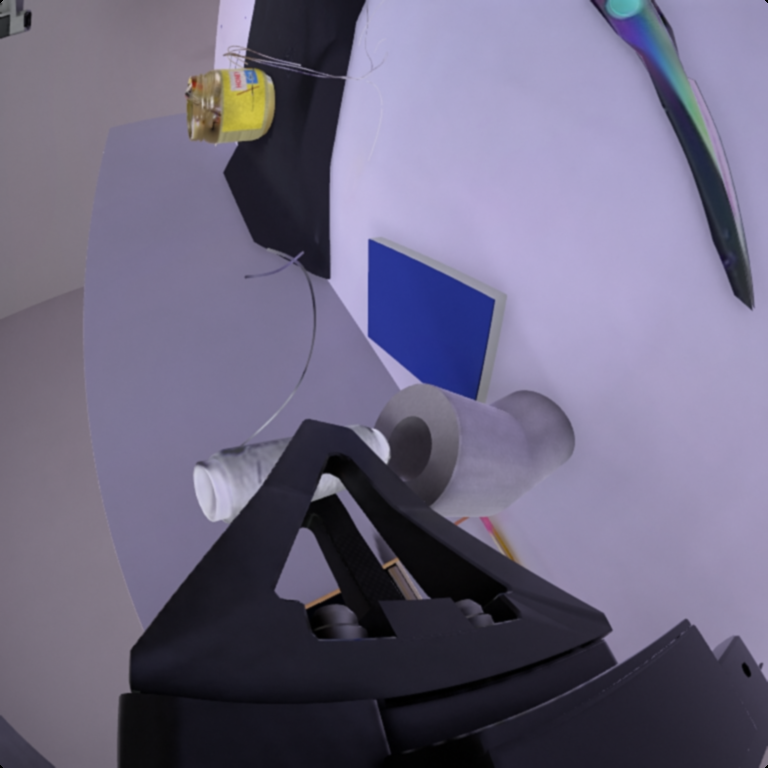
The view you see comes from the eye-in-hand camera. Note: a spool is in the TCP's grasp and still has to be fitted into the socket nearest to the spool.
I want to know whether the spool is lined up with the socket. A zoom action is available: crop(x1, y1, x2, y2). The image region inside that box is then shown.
crop(160, 260, 540, 640)
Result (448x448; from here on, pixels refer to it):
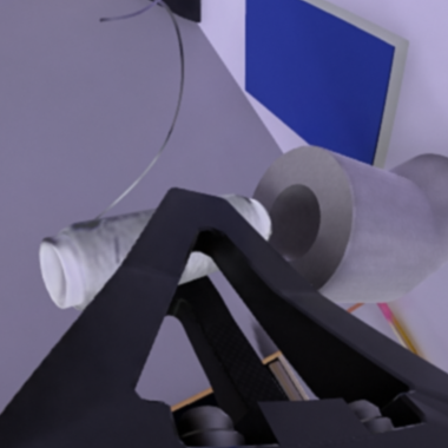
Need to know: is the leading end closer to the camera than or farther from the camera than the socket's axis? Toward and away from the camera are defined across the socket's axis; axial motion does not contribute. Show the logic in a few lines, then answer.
Leading end at (251, 224), socket at (292, 222)
Gap along the axis ≈ 3.0 mm
Pushed straight in, it lands at (260, 225)
Its miss has a component of 30.7 px farther from the camera
Scale that way ≈ 2.35 px/mm
Offset = 30.7 / 2.35 = 13.1 mm
Answer: farther
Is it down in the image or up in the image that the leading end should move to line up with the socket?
up
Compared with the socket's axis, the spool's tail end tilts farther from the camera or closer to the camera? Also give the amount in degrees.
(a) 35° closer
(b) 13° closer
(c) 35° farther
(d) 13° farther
b
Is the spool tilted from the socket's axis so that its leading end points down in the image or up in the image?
up
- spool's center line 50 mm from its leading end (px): (87, 266)
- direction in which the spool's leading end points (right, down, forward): [0.65, -0.06, 0.75]
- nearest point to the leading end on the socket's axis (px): (283, 220)
